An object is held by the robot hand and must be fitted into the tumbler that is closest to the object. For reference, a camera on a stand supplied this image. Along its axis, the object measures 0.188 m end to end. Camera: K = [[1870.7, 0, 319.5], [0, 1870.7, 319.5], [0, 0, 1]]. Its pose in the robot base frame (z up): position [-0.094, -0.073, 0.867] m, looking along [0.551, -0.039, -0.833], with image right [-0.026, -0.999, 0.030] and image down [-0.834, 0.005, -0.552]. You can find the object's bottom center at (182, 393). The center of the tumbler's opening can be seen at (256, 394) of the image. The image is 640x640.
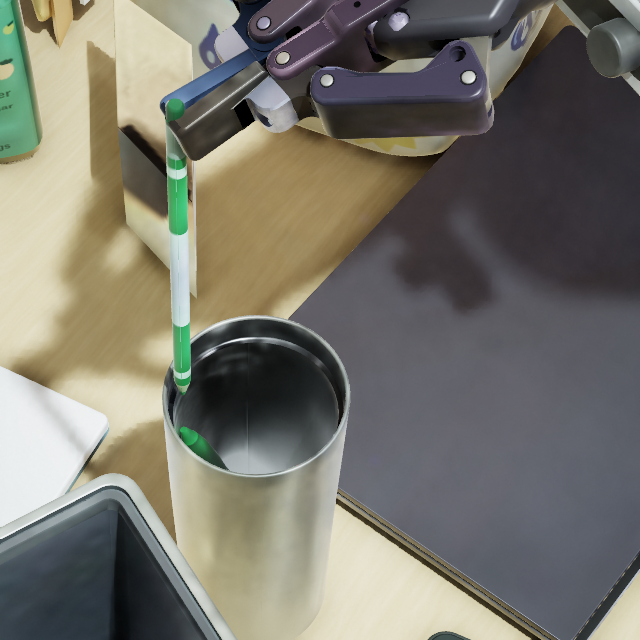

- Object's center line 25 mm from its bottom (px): (182, 361)
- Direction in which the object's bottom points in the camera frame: [-0.05, 0.56, 0.83]
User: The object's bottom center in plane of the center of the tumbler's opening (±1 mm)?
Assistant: Yes
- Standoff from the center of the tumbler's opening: 0.2 mm
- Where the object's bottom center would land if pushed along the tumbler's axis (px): (182, 394)
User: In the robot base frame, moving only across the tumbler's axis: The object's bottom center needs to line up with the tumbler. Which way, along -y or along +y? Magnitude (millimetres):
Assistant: 30.9 mm -y
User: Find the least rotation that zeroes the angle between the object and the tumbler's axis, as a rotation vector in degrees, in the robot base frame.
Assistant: [-1, 0, 0]
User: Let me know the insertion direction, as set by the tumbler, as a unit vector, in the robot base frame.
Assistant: [0.00, 0.00, -1.00]
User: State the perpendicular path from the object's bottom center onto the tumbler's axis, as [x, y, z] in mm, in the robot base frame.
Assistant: [-0.3, -30.9, 0.0]
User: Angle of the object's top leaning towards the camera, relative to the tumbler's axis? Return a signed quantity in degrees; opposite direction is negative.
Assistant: 0
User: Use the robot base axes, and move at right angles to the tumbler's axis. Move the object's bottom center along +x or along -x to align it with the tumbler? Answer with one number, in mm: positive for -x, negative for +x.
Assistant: 0.3
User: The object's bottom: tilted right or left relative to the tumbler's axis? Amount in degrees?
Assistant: 1° left
